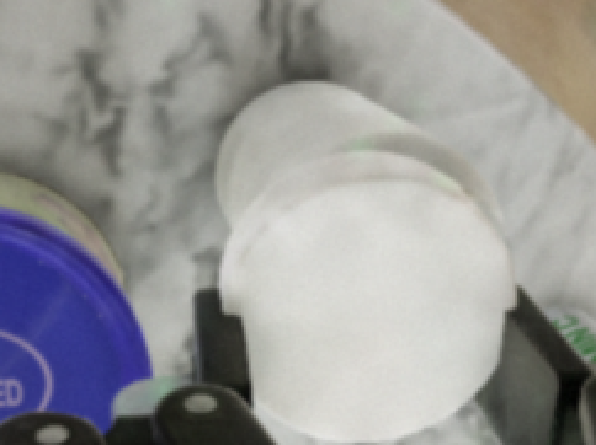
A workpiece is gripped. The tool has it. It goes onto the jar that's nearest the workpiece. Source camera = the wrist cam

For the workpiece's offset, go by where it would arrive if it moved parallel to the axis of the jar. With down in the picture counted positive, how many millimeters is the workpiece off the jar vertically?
-5.3 mm
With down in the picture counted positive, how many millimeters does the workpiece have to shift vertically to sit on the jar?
5.3 mm
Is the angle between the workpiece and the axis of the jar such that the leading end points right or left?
right
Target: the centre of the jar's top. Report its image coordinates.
x=414, y=286
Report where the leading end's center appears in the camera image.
x=359, y=283
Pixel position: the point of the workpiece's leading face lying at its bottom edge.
x=349, y=406
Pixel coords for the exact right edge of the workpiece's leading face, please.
x=492, y=285
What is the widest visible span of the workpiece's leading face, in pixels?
278 px
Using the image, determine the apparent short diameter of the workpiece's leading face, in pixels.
248 px
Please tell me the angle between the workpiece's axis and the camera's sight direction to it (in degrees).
25 deg
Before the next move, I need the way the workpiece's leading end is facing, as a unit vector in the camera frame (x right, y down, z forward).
[-0.04, -0.48, 0.87]
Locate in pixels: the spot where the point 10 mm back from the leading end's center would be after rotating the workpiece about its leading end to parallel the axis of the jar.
x=375, y=304
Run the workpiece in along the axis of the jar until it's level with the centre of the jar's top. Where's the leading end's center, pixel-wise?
x=341, y=260
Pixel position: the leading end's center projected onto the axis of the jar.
x=437, y=310
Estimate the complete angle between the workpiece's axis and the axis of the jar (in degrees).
6 deg
